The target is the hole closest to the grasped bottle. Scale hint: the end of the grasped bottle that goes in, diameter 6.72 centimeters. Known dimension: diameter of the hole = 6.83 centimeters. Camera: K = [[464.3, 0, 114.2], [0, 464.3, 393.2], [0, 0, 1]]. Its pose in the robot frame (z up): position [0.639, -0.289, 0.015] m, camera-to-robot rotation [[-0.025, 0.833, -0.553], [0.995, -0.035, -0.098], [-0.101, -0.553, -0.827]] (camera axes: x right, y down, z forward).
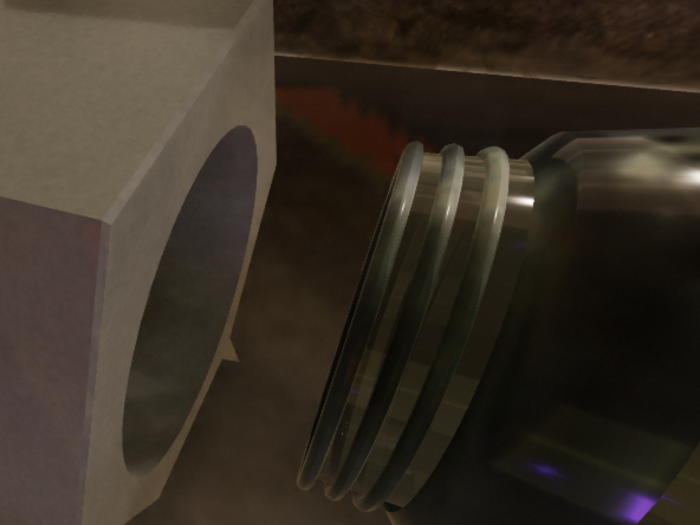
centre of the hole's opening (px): (198, 318)
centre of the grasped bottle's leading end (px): (344, 328)
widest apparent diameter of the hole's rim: 367 px
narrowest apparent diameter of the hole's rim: 82 px
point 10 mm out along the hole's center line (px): (247, 332)
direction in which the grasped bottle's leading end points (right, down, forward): [-0.88, -0.28, 0.38]
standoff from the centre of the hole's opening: 26.4 mm
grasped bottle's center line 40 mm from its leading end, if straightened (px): (609, 400)
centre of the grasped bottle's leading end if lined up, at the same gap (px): (334, 358)
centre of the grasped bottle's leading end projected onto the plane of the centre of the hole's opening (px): (210, 292)
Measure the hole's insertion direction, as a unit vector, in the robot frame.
[-0.43, -0.90, 0.00]
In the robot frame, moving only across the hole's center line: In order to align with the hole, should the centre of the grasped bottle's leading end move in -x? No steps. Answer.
no
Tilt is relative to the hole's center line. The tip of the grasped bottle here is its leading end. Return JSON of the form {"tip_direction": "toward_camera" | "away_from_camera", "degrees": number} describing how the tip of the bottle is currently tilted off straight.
{"tip_direction": "away_from_camera", "degrees": 3}
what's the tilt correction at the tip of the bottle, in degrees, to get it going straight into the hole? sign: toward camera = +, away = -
+3°
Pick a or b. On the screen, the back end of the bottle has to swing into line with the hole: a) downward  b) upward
a
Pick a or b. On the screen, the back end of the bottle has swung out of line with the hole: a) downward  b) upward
b
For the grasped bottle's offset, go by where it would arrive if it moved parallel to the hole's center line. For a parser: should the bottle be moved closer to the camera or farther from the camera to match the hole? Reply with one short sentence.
It should be moved closer to the camera.
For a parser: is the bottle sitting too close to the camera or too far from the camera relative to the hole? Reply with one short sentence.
It is too far from the camera.
